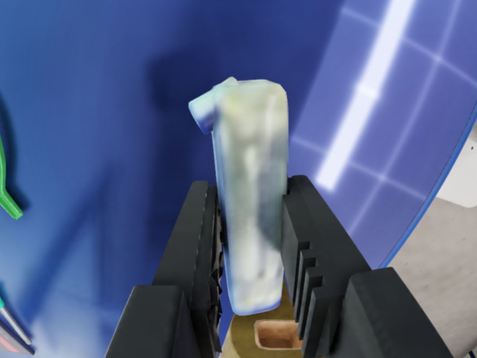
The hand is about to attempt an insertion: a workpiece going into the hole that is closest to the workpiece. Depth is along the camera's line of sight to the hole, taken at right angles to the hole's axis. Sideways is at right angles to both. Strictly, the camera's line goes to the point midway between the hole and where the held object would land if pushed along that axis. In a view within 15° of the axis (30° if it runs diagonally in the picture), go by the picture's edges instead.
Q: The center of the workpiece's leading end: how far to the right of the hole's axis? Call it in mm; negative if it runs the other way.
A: -11.6
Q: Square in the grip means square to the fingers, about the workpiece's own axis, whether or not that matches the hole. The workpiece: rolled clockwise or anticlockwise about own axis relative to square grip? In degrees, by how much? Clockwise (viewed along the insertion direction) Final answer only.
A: 9° anticlockwise
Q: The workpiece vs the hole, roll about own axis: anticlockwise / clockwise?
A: anticlockwise
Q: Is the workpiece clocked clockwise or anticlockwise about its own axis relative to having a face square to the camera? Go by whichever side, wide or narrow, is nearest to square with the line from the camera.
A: anticlockwise
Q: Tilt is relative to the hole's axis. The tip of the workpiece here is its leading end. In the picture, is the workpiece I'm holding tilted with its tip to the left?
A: No
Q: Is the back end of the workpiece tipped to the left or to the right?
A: left
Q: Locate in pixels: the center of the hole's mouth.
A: (282, 334)
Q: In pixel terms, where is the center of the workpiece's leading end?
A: (254, 304)
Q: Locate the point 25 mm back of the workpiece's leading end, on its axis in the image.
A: (252, 239)
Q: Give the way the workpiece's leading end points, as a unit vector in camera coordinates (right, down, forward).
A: [0.06, 0.90, 0.44]
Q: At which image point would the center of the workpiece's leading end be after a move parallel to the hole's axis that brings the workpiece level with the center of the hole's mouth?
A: (248, 320)
